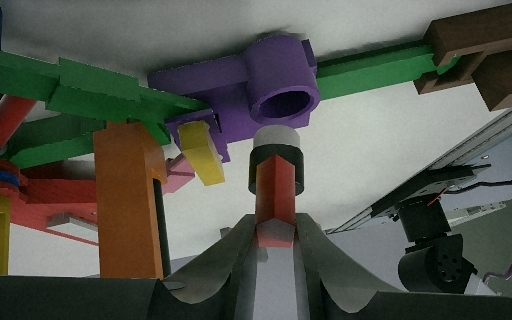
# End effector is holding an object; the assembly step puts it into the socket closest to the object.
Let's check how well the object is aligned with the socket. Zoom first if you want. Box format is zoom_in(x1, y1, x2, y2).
zoom_in(160, 40, 410, 290)
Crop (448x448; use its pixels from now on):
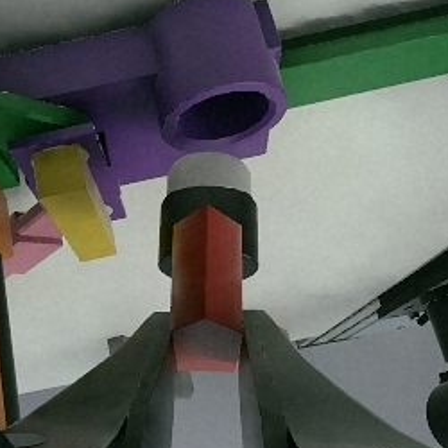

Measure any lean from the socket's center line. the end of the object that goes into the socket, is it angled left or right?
right

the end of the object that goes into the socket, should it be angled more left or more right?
left

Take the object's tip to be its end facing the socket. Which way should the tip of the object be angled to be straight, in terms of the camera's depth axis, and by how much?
Toward the camera, 6°

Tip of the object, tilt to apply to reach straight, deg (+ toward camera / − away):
6°
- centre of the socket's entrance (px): (224, 121)
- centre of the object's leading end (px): (209, 170)
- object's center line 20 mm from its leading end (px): (208, 243)
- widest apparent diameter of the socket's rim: 103 px
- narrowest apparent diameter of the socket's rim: 49 px
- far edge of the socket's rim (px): (229, 143)
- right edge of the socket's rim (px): (275, 107)
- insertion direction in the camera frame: [-0.20, -0.91, 0.36]
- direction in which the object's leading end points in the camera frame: [0.04, -0.91, 0.42]
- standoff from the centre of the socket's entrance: 12.7 mm
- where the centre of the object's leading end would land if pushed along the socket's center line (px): (198, 126)
